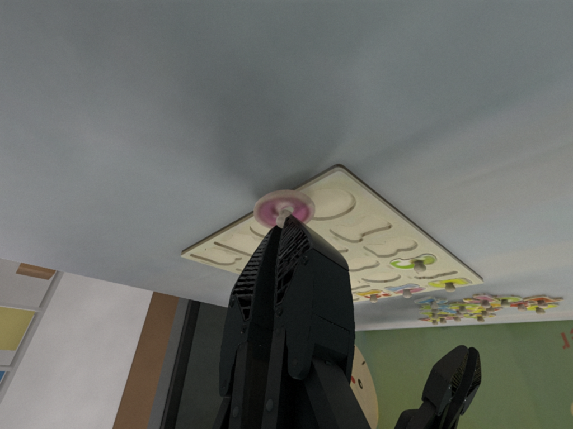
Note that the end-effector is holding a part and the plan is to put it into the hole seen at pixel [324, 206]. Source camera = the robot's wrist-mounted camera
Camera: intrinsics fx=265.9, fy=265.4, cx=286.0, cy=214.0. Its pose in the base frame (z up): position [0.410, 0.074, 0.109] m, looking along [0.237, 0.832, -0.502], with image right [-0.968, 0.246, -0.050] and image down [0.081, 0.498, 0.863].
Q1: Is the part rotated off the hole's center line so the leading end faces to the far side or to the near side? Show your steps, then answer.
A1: Leading end at (283, 210)
10 mm back along its center line: (282, 221)
If it were straight, that would be at (282, 222)
The difference has a component of 0.8 px to the near side
At about 0.72 px/mm, that's 0.8 / 0.72 = 1.1 mm
Its tail end leans asin(1.1 / 10) = 6° that way, so its leading end points to the far side
So: far side

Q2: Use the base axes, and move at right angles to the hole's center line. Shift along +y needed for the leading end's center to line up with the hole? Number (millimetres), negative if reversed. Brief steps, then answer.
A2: Move right ≈ 29.0 mm, along [-0.98, 0.20, 0.00]
Move to the far side ≈ 6.3 mm, along [0.20, 0.98, 0.00]
y: 29.0 × 0.2 + 6.3 × 0.98 = 12.0 mm
So: 12.0

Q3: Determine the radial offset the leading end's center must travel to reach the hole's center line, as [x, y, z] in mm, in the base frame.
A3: [-27.2, 12.0, 0.0]

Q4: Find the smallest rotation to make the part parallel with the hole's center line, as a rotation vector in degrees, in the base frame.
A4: [-7, 1, 0]

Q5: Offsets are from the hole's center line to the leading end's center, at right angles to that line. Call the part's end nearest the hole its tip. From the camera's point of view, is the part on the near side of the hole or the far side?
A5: The near side.

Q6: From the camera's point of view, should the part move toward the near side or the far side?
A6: Toward the far side.

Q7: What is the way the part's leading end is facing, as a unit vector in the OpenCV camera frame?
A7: [0.06, -0.80, 0.60]

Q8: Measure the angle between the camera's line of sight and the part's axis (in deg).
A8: 52 degrees

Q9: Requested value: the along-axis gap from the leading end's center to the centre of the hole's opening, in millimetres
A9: 7.8 mm

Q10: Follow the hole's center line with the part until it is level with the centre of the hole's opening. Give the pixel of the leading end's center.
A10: (284, 200)

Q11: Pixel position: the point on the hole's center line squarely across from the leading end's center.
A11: (324, 215)
